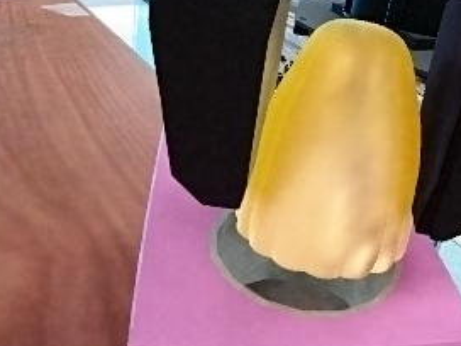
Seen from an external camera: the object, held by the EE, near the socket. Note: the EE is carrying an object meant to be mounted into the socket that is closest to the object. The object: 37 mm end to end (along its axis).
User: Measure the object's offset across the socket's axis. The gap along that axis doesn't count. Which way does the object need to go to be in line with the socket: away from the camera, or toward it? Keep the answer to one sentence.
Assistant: It needs to go toward the camera.
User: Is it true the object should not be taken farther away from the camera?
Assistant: Yes
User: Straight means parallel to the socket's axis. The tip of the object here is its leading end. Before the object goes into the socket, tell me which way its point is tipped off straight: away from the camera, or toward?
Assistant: Toward
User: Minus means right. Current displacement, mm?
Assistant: -1.8 mm
